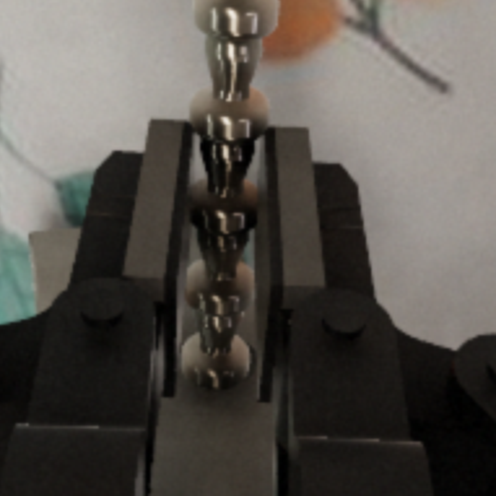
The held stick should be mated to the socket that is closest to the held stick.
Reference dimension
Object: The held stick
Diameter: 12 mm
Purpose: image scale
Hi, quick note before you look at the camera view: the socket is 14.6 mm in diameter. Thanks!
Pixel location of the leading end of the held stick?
(214, 372)
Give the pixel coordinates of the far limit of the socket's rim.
(219, 334)
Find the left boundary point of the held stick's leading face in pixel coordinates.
(180, 370)
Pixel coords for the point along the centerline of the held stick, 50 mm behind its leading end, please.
(229, 113)
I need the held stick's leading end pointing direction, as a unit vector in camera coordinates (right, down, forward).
[-0.06, 0.83, 0.55]
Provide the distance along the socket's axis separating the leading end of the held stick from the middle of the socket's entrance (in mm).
1.4 mm
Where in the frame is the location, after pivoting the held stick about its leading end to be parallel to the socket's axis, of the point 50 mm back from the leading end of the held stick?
(225, 111)
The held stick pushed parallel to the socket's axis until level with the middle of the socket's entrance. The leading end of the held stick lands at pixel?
(214, 378)
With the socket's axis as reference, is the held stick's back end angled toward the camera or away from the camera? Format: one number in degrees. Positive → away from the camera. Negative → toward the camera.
0
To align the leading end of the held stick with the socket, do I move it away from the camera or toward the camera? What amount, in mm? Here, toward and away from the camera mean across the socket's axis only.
away, 5.3 mm
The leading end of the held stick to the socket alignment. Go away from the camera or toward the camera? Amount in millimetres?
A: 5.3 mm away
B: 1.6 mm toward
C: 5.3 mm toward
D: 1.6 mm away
A
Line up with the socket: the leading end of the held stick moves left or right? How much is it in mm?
right, 0.6 mm
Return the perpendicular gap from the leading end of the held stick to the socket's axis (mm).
5.4 mm
